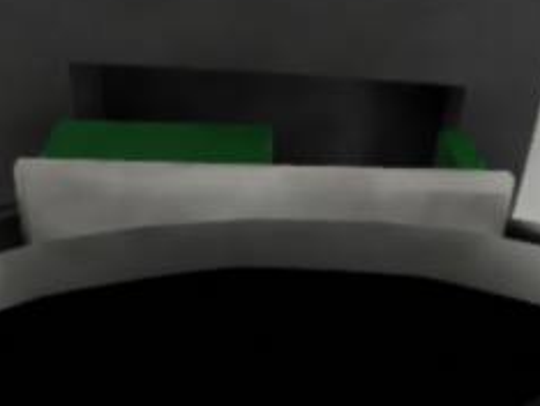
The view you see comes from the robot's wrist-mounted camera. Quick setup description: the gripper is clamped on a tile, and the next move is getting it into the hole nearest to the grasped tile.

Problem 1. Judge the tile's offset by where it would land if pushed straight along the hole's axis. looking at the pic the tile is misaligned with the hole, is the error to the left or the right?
to the right
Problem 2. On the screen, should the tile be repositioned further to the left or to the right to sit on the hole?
It should be repositioned further to the left.
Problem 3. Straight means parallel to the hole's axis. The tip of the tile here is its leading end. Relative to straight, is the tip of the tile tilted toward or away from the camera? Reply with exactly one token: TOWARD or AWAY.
AWAY
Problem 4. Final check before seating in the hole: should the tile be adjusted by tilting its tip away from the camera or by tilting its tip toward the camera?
It should be adjusted by tilting its tip 11° toward the camera.
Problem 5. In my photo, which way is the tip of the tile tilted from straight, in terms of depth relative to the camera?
Away from the camera
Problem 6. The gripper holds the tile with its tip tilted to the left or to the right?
The tip is tilted to the left.
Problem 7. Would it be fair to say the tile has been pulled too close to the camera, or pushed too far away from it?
pushed
